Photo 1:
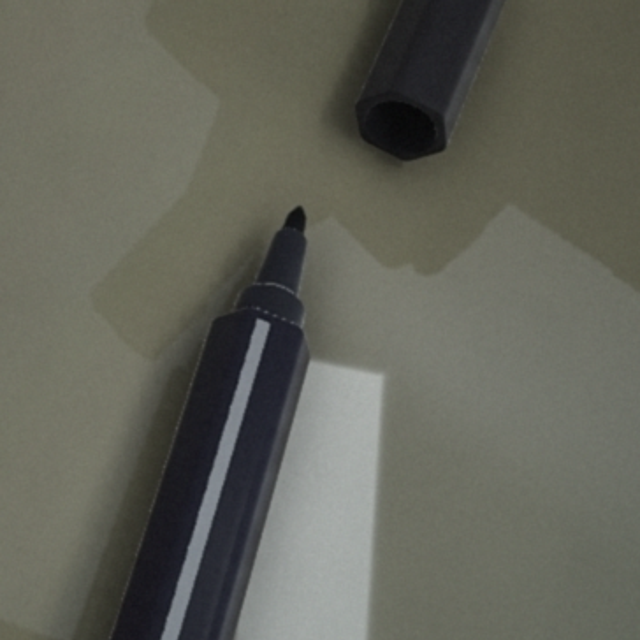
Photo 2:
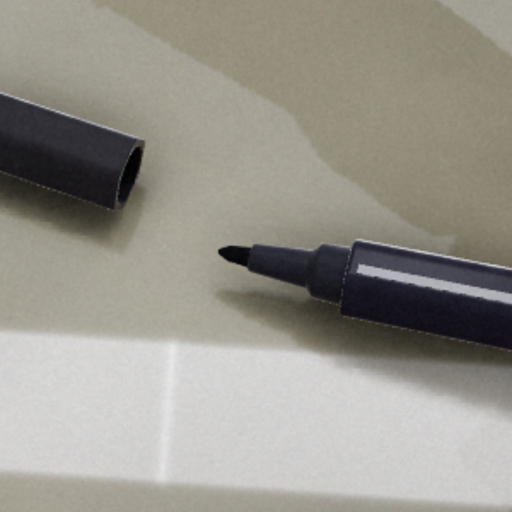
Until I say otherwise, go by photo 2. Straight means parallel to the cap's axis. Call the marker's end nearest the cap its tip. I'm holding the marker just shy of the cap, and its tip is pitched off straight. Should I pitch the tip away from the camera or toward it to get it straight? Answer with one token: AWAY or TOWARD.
TOWARD
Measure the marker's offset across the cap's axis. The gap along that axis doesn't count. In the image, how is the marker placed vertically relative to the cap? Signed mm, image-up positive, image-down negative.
-5.9 mm
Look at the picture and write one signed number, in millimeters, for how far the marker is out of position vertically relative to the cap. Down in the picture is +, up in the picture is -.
+5.9 mm
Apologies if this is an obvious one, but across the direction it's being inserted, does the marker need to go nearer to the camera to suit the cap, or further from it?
further
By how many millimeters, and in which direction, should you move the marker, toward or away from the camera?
3.5 mm away from the camera
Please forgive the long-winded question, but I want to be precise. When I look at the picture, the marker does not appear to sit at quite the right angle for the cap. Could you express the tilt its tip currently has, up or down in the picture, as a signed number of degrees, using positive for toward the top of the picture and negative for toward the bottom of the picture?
-8°
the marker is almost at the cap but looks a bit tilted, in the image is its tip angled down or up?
its tip is angled down.
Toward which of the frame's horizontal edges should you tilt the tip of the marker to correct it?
Toward the top edge
